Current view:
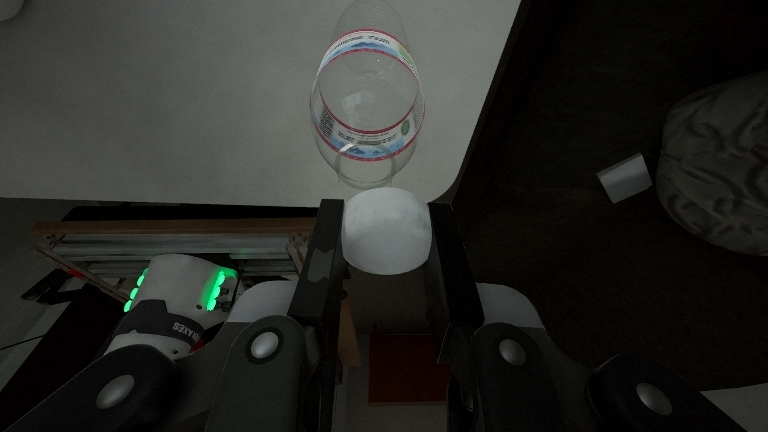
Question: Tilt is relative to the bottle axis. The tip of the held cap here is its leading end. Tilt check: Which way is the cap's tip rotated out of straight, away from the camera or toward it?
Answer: The tip is rotated 3° away from the camera.
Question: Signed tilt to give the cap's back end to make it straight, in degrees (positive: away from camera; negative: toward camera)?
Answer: +3°
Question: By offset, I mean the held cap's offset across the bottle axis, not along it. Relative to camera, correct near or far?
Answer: Far
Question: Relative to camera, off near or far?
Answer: Near
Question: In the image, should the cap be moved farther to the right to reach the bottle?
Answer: No
